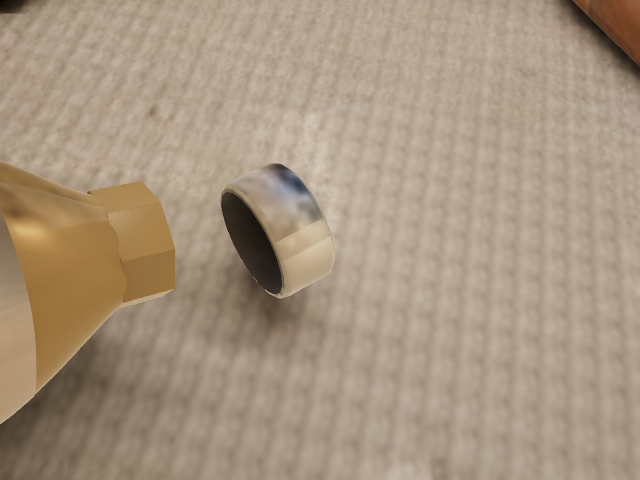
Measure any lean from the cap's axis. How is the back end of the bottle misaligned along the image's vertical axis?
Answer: Tilted up

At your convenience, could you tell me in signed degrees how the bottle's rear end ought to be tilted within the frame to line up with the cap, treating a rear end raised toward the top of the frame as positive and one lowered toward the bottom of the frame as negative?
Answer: -12°

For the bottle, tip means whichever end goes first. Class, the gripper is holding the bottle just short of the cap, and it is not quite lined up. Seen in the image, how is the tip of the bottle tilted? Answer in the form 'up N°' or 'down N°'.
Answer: down 12°

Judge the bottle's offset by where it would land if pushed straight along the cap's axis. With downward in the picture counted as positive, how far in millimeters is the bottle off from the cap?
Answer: -12.6 mm

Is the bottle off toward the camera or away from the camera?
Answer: toward the camera

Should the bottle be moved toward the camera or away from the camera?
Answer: away from the camera

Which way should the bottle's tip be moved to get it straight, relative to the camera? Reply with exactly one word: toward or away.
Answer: toward
